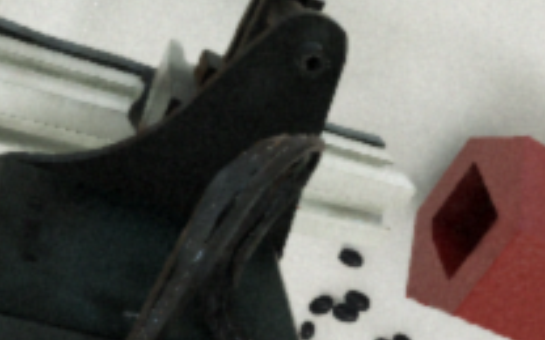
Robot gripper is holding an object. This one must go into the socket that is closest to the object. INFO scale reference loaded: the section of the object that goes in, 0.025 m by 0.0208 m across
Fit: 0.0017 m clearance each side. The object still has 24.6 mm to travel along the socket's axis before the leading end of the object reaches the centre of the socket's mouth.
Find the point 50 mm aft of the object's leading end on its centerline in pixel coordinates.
x=212, y=149

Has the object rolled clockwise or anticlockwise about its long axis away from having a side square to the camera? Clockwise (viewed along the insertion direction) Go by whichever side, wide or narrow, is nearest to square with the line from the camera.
clockwise

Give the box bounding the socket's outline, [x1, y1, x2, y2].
[427, 160, 501, 282]

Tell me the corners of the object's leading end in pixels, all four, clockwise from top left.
x=378, y=135, x=421, y=187, x=381, y=251, x=343, y=196

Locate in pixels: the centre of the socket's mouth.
x=461, y=219

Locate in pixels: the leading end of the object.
x=379, y=192

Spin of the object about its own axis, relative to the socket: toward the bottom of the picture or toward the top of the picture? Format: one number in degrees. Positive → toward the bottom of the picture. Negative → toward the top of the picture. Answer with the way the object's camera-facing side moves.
-2

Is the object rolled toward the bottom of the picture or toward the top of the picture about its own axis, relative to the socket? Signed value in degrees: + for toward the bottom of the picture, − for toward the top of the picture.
-2

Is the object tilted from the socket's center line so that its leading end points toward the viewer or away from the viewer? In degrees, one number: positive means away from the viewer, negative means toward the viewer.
16

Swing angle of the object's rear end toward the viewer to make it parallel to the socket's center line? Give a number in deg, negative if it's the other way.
-16

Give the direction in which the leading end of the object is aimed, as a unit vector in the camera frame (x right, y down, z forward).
[0.76, 0.16, 0.63]

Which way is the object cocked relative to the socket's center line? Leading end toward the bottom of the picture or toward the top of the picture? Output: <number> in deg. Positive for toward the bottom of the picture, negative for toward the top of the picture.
-9

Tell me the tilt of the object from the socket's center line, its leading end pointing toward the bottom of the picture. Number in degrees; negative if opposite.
-9

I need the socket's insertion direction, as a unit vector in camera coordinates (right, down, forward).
[0.83, 0.37, 0.41]
